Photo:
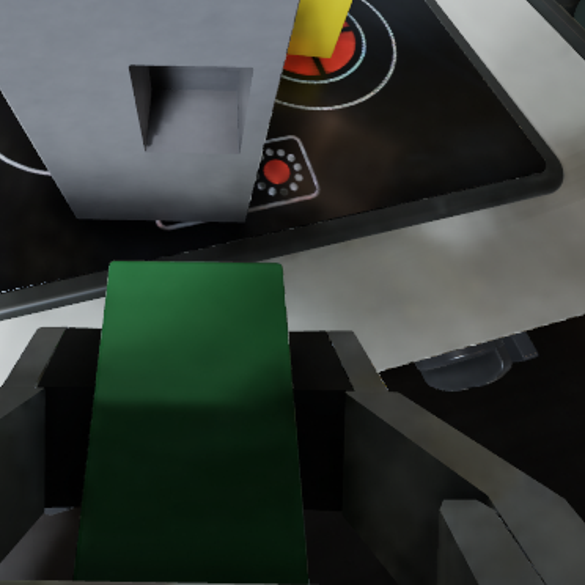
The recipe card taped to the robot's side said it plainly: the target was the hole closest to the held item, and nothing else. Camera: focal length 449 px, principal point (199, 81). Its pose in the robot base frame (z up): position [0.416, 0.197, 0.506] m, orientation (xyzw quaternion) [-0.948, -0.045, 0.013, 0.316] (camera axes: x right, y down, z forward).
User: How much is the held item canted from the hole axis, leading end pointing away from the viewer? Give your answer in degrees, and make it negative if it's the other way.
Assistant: -4
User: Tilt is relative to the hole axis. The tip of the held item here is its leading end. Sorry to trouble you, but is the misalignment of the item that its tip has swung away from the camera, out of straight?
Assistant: No
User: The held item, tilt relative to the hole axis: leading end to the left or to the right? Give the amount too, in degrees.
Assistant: 0 deg
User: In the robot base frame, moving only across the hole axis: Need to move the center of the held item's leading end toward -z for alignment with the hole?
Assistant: Yes
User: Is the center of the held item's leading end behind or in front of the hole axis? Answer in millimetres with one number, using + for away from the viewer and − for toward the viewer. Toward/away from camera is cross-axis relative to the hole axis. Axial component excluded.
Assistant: -4.8
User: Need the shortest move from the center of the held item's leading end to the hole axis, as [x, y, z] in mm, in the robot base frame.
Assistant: [-2.3, -0.2, -4.8]
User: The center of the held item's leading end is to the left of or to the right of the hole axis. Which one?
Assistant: Right
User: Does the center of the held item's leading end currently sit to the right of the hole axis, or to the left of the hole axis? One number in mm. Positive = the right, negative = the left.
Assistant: 2.2
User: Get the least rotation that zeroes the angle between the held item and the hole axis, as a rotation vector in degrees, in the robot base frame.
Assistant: [-4, 0, 0]
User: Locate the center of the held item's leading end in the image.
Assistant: (197, 282)
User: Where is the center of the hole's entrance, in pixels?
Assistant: (191, 115)
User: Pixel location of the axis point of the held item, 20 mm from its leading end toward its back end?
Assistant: (195, 416)
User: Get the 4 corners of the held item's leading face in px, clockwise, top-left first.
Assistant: (109, 259), (283, 261), (256, 298), (138, 296)
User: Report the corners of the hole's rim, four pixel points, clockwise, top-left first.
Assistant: (128, 64), (253, 67), (239, 154), (144, 152)
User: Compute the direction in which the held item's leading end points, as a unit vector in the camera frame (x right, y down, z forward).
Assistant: [0.01, -0.84, 0.55]
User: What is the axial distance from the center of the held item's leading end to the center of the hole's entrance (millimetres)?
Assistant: 39.9
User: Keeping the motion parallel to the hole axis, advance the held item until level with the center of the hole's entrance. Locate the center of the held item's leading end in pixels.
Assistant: (200, 105)
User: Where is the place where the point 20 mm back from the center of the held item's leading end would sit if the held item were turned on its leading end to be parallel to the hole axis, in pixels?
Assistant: (194, 416)
